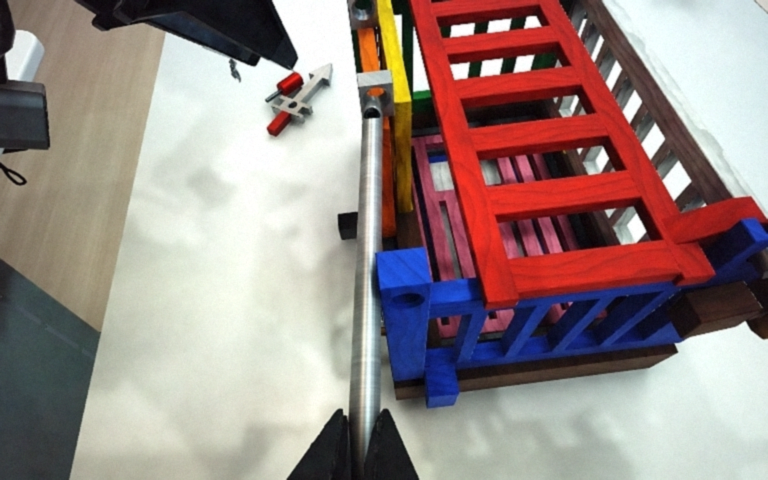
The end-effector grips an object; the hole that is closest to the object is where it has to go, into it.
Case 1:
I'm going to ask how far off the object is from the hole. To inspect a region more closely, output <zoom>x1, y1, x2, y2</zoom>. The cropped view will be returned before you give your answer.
<zoom>310, 80, 410, 180</zoom>
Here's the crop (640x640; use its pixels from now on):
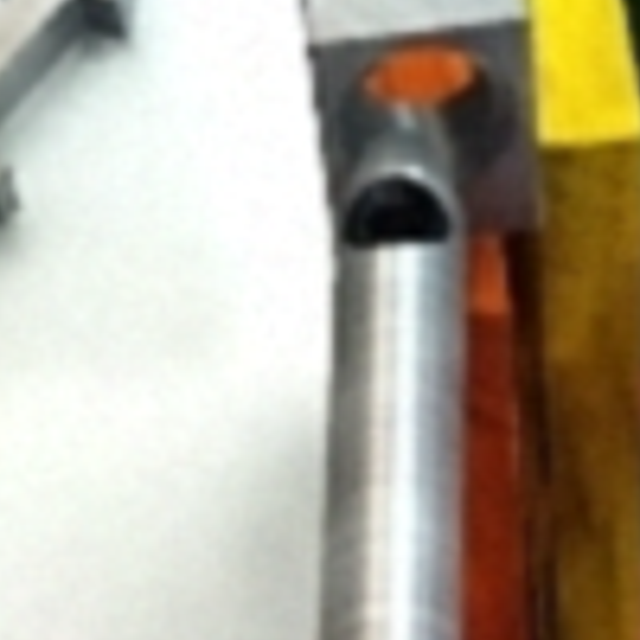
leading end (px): [402, 155]
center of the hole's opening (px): [427, 118]
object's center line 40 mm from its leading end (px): [389, 627]
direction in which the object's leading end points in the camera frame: [0.00, -0.83, 0.56]
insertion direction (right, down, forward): [-0.11, -0.85, 0.52]
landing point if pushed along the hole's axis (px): [400, 141]
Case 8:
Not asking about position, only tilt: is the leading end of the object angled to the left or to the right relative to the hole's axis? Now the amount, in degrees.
right, 6 degrees
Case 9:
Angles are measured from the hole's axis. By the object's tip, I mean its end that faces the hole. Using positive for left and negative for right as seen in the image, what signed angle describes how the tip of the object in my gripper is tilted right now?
-6°
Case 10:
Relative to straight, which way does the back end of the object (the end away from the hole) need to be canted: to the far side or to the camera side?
Far side
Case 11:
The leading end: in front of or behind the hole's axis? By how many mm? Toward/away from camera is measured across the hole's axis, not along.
behind, 1.5 mm
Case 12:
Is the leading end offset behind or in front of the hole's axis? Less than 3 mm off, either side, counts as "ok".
ok
